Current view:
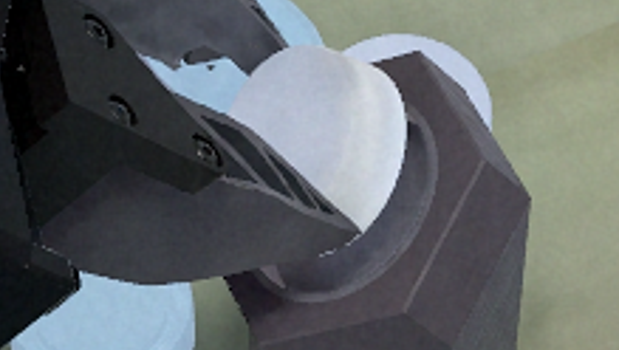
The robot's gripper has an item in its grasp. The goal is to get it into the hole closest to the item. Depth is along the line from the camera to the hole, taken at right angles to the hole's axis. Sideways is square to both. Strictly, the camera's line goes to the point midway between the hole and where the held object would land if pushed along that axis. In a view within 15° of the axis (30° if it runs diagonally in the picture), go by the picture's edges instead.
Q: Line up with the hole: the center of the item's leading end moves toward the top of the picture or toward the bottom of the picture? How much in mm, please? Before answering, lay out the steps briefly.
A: Leading end at [336, 159], hole at [337, 195]
Gap along the axis ≈ 5.0 mm
Pushed straight in, it lands at [352, 172]
Its miss has a component of 27.1 px toward the top of the picture
Scale that way ≈ 6.17 px/mm
Offset = 27.1 / 6.17 = 4.4 mm
Answer: 4.4 mm down
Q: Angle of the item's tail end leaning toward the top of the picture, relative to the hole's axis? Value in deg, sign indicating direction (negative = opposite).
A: -13
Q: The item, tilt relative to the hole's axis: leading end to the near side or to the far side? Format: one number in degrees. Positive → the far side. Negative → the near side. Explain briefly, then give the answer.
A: Leading end at [336, 159]
10 mm back along its center line: [291, 141]
If it were straight, that would be at [302, 132]
The difference has a component of 4.5 px to the far side
At about 4.51 px/mm, that's 4.5 / 4.51 = 1.0 mm
Its tail end leans asin(1.0 / 10) = 6° that way, so its leading end points to the near side
Answer: -6
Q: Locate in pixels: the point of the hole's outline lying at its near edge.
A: [400, 245]
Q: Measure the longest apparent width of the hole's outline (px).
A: 216
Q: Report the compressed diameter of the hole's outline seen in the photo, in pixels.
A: 157
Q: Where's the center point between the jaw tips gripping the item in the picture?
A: [324, 160]
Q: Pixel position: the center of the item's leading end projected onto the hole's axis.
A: [320, 182]
